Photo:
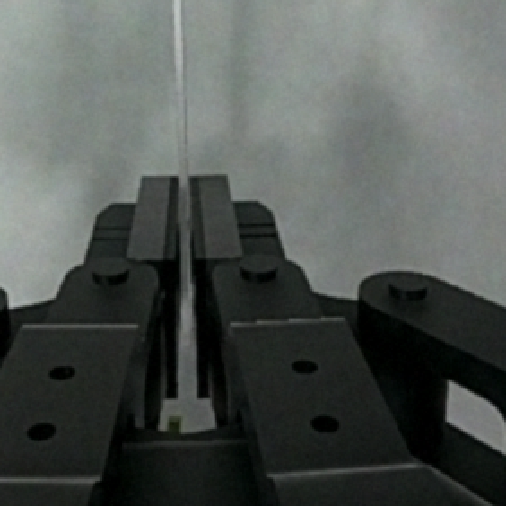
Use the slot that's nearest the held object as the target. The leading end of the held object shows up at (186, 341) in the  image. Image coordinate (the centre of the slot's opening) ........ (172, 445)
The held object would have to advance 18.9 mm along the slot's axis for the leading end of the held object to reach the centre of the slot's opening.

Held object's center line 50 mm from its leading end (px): (179, 84)
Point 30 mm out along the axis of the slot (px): (170, 304)
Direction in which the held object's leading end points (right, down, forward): [0.01, 0.94, 0.33]
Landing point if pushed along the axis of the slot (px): (187, 426)
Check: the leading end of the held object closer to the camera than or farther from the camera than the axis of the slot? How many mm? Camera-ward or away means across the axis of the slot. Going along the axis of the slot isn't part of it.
Farther, 5 mm
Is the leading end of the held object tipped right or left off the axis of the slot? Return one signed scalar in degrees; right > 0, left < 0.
1
